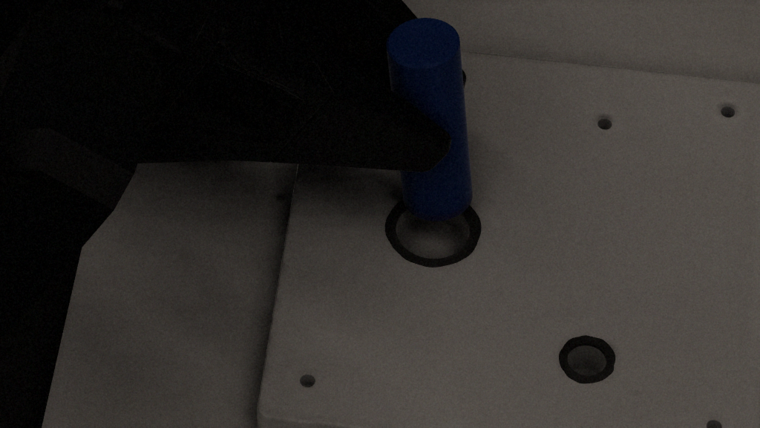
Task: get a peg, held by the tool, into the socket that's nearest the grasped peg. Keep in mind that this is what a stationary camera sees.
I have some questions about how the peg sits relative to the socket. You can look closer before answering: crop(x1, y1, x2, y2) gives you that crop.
crop(240, 0, 600, 360)
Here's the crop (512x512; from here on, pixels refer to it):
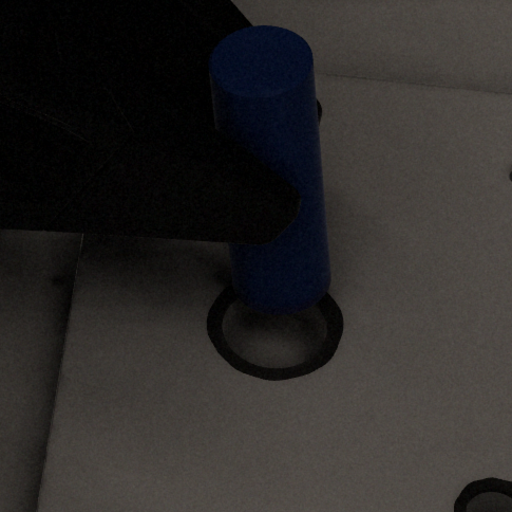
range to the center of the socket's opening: 62.5 cm
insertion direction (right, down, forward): [-0.04, 0.61, 0.79]

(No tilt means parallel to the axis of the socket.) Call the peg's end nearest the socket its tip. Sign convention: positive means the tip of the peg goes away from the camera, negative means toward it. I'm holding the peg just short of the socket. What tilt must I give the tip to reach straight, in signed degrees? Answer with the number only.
5

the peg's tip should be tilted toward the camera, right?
no
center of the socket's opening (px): x=274, y=325
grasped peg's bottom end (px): x=282, y=280
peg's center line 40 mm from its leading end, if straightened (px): x=295, y=122
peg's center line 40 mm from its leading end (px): x=264, y=103
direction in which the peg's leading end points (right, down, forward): [0.08, 0.69, 0.72]
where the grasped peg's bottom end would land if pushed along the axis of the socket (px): x=281, y=290
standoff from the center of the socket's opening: 2.5 mm

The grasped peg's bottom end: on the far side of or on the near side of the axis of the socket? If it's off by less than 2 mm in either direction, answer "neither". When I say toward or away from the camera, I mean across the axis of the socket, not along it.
far side

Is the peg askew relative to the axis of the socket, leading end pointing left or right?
right

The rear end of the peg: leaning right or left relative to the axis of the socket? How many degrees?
left, 7°
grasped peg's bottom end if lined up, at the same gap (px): x=275, y=316
